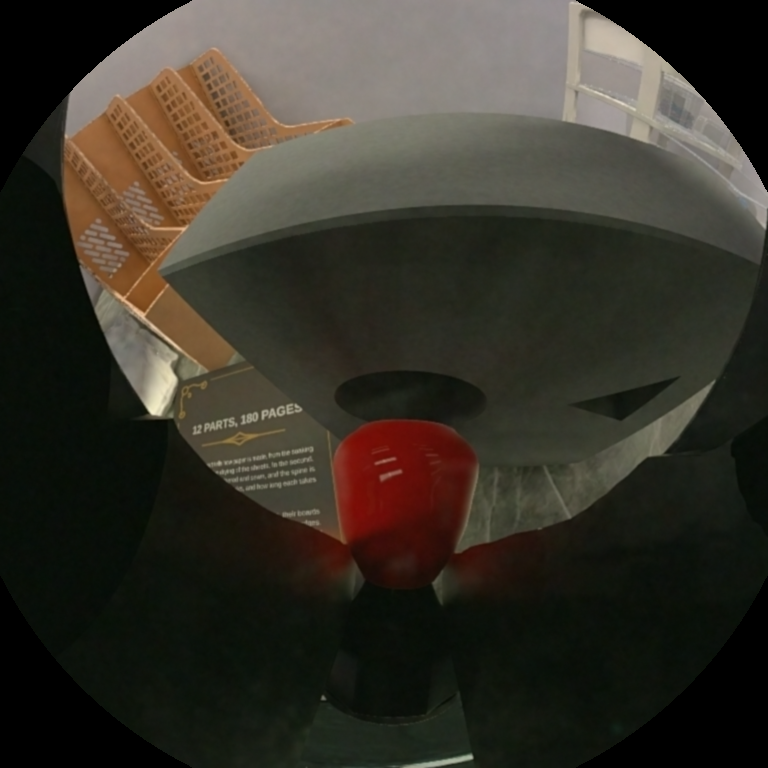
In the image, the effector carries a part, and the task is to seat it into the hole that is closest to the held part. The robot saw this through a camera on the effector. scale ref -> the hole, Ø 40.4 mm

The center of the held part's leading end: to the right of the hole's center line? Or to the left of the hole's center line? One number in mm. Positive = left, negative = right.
+0.5
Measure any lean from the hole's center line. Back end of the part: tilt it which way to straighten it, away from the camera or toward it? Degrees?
Toward the camera, 6°
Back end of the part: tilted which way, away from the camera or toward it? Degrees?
Away from the camera, 6°
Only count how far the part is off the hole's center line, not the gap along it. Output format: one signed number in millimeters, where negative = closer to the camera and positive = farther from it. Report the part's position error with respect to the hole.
2.9
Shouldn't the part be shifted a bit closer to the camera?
Yes
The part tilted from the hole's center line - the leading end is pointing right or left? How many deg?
1 deg left
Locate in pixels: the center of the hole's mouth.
(410, 406)
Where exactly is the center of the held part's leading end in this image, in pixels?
(407, 425)
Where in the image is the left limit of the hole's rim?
(335, 402)
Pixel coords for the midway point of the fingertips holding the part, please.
(402, 536)
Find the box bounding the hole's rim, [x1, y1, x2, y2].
[334, 370, 487, 428]
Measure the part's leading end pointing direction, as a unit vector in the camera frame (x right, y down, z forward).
[0.06, -0.94, 0.33]
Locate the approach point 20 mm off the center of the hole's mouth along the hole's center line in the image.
(406, 482)
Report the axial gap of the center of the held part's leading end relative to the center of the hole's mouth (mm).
4.5
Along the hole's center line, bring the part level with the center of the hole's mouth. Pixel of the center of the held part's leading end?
(408, 409)
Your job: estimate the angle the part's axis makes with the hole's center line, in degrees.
6
